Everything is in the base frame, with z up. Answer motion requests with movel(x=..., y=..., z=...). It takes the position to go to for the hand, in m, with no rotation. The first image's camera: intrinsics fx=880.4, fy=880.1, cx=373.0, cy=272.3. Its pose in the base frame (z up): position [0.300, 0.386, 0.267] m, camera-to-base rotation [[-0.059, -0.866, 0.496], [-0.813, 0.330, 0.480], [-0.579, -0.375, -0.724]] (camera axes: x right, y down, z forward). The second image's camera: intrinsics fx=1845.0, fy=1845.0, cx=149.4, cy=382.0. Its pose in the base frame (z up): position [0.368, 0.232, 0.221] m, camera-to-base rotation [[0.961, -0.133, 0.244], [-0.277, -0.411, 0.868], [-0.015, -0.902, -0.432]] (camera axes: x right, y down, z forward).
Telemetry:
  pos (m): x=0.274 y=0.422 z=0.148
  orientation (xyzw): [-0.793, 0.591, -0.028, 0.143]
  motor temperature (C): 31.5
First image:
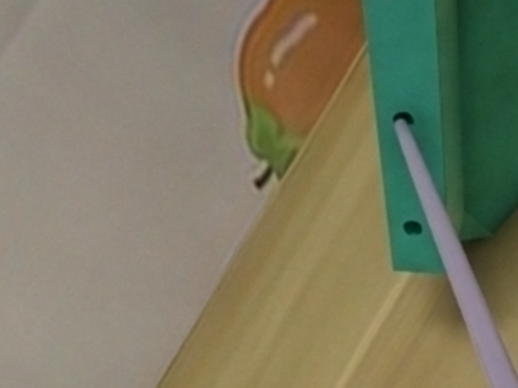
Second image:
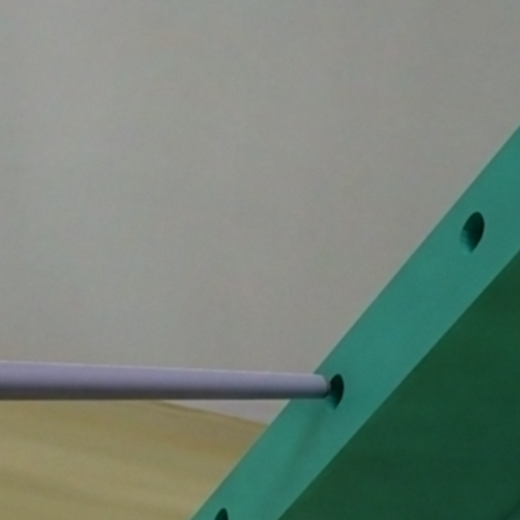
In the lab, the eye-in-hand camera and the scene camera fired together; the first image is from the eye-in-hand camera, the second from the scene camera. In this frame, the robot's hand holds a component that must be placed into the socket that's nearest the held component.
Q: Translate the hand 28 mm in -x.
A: movel(x=0.246, y=0.422, z=0.148)

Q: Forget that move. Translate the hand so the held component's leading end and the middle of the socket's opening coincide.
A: movel(x=0.276, y=0.422, z=0.147)
